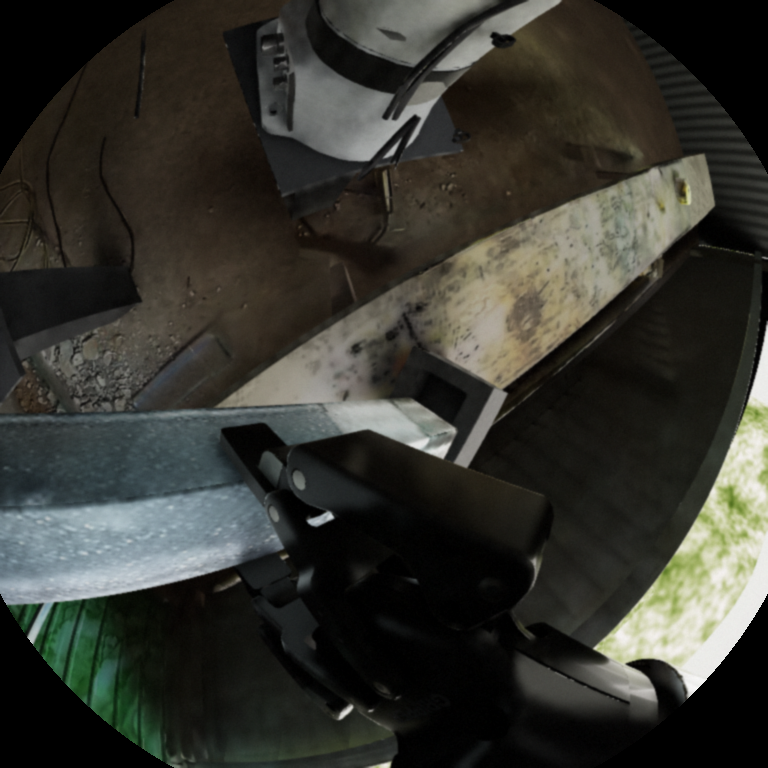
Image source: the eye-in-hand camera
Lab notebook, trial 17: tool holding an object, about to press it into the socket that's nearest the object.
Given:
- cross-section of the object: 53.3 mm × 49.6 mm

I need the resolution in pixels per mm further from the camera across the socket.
1.0
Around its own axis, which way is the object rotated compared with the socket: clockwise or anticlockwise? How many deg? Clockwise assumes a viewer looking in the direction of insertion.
Clockwise, 1 deg
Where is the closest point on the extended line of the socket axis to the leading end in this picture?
(413,406)
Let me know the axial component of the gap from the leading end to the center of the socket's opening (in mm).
23 mm
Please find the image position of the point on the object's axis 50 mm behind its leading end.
(375,453)
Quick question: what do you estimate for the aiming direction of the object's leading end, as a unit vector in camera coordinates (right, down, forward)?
[0.64, 0.00, 0.77]
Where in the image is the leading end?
(418,441)
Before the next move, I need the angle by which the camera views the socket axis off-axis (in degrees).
33 deg
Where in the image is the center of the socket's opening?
(429,408)
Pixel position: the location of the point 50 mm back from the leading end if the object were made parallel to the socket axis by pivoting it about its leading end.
(374,442)
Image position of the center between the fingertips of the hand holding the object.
(231,480)
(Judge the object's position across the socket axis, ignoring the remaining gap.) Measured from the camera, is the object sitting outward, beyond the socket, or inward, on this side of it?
Inward
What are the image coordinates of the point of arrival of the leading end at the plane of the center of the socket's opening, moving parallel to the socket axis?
(434,441)
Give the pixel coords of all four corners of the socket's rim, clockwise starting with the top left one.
(421,367), (467,393), (436,452), (395,421)
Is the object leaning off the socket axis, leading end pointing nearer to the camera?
No
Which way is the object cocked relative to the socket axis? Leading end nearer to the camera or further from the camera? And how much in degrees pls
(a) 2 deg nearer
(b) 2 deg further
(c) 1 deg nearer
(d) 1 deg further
b
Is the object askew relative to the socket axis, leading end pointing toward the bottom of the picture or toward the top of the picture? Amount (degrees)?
Up, 8 deg
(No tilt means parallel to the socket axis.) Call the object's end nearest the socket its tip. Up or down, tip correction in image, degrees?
Down 8°
